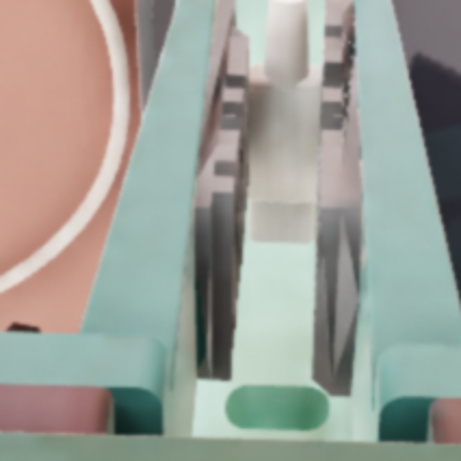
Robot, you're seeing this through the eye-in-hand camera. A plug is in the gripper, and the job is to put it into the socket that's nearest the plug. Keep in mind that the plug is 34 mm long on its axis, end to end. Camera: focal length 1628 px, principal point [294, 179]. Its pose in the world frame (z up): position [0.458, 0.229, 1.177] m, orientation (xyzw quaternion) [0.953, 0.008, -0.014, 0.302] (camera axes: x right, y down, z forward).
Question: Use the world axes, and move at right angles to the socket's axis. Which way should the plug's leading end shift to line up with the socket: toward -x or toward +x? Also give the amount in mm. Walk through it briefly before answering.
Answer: Move to the right ≈ -0.4 mm, along [1.00, 0.00, -0.04]
Move away from the viewer ≈ -8.5 mm, along [-0.04, 0.00, -1.00]
x: -0.4 × 1.0 + -8.5 × -0.04 = -0.1 mm
So: 0.1 mm -x
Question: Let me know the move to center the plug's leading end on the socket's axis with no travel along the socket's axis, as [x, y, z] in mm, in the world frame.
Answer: [-0.1, 0.0, 8.5]
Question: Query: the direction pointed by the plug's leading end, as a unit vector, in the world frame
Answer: [-0.02, -1.00, 0.05]
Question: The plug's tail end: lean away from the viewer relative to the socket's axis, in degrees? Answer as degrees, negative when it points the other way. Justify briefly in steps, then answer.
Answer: If it were straight, the plug would be seen about 53° from end-on
It's seen about 56° from end-on
Its tail end leans 56 - 53 = 3° away from the viewer, so its leading end points toward the viewer
So: 3
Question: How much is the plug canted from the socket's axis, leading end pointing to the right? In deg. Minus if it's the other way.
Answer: -1
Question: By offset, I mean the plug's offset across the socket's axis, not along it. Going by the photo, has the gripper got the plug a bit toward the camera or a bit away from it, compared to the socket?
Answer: A bit away from the camera, 8.5 mm.
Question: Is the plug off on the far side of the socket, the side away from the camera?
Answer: Yes
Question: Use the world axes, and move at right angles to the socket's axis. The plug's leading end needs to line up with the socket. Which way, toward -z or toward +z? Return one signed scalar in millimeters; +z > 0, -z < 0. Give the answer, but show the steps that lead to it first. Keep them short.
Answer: Move to the right ≈ -0.4 mm, along [1.00, 0.00, -0.04]
Move away from the viewer ≈ -8.5 mm, along [-0.04, 0.00, -1.00]
z: -0.4 × -0.04 + -8.5 × -1.0 = 8.5 mm
So: 8.5
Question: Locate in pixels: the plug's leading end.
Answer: [281, 238]
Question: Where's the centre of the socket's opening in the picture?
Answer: [277, 407]
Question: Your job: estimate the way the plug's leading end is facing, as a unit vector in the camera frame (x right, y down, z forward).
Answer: [-0.03, 0.85, 0.53]
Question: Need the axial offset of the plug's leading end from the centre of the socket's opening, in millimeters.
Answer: 21.1
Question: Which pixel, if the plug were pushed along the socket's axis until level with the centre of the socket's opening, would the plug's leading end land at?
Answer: [280, 363]
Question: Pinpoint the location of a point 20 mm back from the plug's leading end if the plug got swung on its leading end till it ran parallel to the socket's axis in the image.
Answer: [281, 106]
